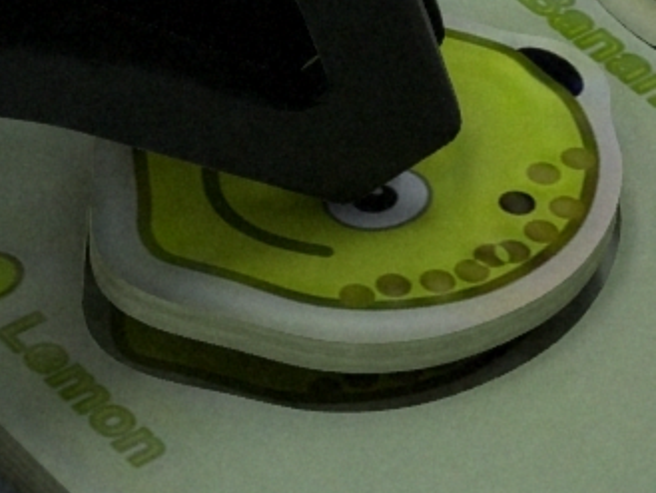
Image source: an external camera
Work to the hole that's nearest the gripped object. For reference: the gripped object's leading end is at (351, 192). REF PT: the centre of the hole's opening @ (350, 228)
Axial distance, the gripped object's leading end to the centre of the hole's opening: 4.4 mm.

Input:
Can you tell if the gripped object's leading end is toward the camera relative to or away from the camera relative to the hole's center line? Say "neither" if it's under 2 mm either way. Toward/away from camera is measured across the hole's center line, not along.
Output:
neither

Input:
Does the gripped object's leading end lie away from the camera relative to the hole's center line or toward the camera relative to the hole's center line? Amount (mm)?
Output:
0 mm

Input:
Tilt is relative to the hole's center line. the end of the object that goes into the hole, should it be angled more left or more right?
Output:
right

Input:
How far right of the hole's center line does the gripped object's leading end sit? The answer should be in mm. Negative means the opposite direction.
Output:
0

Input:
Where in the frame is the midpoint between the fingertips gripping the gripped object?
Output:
(397, 116)

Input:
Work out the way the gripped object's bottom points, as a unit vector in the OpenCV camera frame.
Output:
[-0.02, 0.77, 0.64]

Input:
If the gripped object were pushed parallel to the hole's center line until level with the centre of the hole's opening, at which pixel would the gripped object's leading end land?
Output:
(351, 227)
